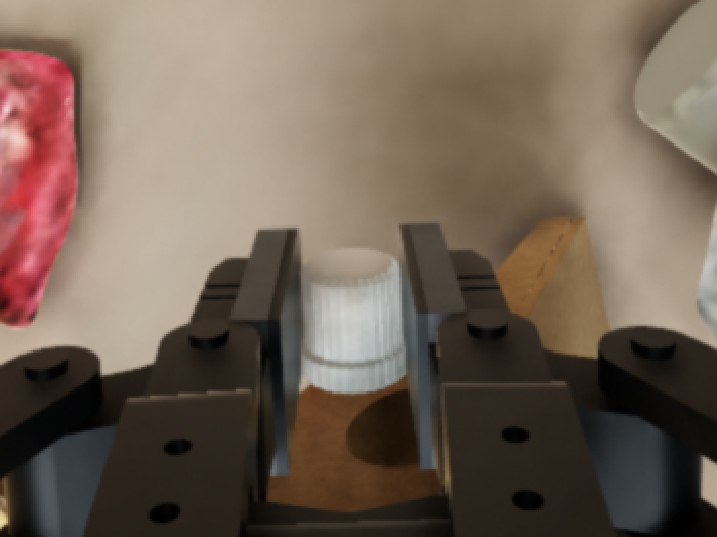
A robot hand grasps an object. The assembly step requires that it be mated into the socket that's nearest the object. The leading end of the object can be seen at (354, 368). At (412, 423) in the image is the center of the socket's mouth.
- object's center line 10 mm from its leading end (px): (352, 310)
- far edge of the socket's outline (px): (401, 389)
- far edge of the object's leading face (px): (349, 343)
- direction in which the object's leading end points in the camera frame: [0.04, 0.99, 0.14]
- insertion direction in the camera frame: [0.25, 0.96, 0.14]
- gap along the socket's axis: 9 mm
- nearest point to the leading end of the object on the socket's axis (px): (398, 372)
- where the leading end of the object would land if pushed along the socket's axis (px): (368, 417)
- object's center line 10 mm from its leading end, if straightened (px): (339, 312)

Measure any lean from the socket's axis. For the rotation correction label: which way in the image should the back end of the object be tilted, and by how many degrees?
Left, 12°

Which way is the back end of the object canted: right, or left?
It's canted right.

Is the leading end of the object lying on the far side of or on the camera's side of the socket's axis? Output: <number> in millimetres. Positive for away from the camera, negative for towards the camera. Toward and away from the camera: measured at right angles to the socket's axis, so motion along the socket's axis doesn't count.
5

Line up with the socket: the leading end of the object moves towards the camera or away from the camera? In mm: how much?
5 mm towards
